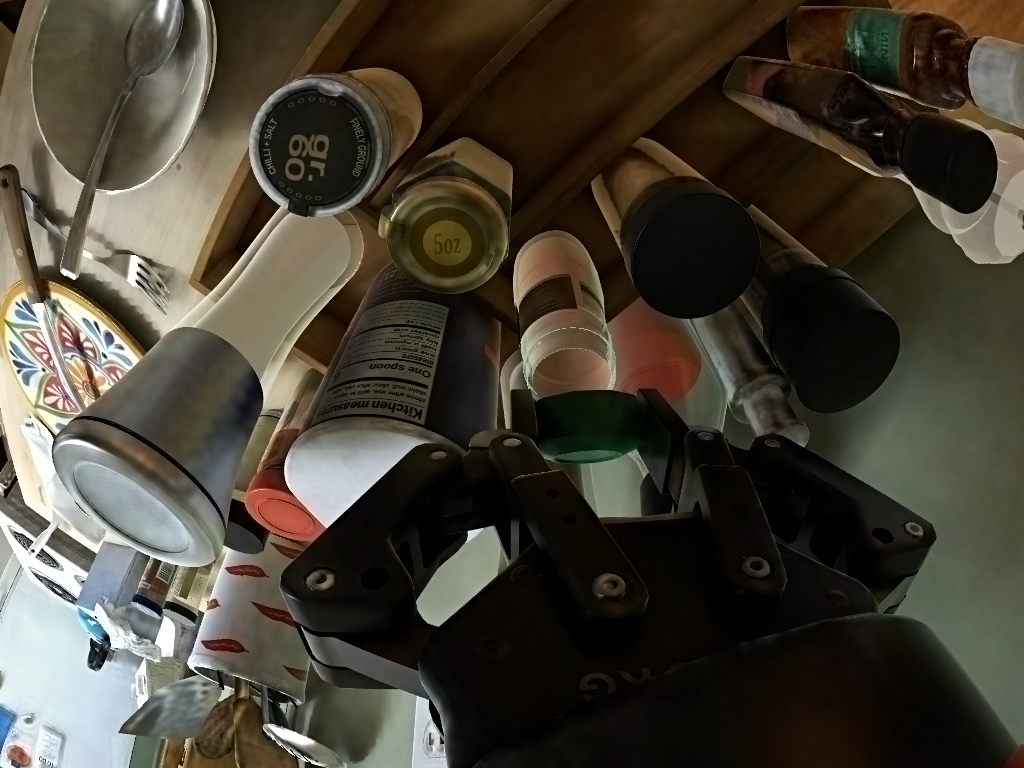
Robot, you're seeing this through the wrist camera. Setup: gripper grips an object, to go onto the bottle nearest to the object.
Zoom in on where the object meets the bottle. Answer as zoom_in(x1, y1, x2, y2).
zoom_in(510, 270, 740, 500)
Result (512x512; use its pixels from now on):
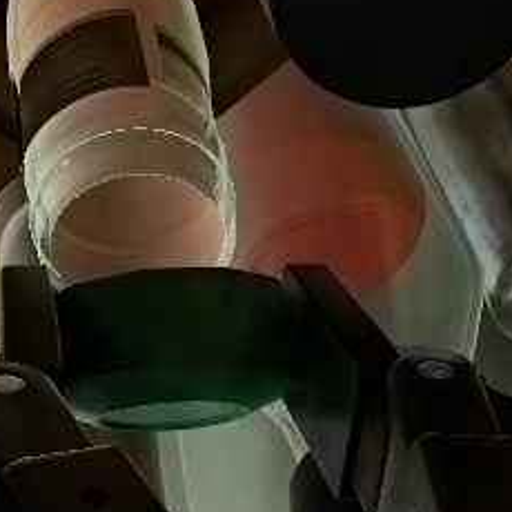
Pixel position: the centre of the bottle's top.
(138, 248)
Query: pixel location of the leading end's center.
(163, 308)
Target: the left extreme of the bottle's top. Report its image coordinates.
(38, 263)
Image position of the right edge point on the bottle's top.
(237, 232)
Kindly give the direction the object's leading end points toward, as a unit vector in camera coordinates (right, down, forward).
[-0.03, -0.94, 0.34]
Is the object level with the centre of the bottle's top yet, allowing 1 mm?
no
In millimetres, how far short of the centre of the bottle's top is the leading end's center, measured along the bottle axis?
19.3 mm
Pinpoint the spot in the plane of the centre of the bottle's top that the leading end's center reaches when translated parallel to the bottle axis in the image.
(151, 230)
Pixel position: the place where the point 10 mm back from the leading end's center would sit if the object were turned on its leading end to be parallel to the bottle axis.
(171, 353)
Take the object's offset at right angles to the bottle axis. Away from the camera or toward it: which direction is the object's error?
Toward the camera.
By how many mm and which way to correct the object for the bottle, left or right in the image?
2.8 mm left
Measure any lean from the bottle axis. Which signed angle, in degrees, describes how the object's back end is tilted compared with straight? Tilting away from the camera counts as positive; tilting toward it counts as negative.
+30°
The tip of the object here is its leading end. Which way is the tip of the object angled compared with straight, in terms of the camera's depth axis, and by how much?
Toward the camera, 30°
